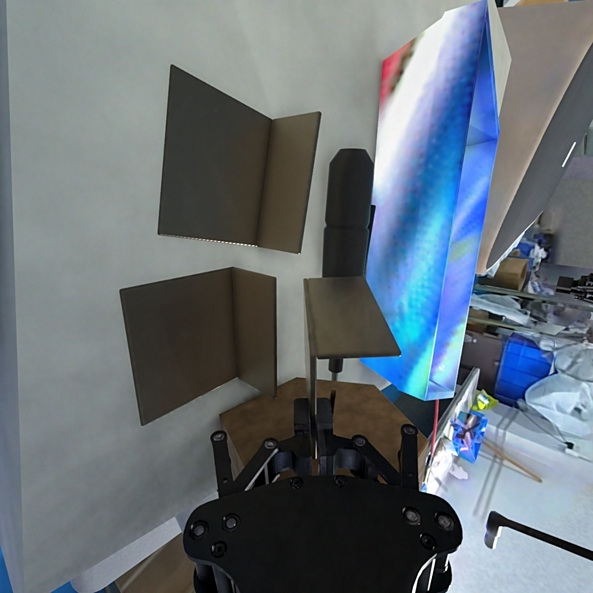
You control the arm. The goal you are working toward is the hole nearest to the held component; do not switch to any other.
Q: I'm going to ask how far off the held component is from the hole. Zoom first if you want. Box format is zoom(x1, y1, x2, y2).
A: zoom(190, 293, 490, 593)
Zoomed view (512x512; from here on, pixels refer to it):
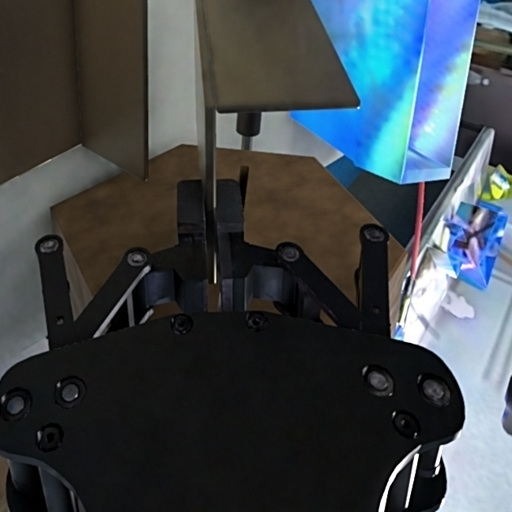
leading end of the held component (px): (204, 188)
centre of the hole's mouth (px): (235, 229)
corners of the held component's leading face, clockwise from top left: (196, 121), (202, 120), (216, 282), (206, 283)
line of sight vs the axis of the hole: 49°
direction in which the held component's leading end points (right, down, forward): [0.03, 0.88, 0.47]
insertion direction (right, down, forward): [0.01, 0.94, 0.33]
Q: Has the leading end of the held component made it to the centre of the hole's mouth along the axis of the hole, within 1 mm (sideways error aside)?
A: no
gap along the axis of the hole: 17 mm
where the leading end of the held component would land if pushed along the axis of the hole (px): (204, 224)
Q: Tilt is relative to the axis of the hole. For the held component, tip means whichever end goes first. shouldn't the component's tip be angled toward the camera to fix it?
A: yes
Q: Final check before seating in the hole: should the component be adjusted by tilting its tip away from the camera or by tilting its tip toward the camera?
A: It should be adjusted by tilting its tip 9° toward the camera.
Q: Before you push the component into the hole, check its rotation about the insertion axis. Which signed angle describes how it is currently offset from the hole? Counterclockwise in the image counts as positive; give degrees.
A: +12°
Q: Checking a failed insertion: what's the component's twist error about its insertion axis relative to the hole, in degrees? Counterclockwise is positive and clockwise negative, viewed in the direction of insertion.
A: 12°
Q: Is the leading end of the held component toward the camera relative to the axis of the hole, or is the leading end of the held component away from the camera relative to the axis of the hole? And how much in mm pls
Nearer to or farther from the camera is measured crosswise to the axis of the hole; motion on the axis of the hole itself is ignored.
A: away, 2 mm
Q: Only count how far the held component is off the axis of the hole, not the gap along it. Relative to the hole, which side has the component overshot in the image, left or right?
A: Left
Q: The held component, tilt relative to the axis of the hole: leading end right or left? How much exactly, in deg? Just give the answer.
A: 0°
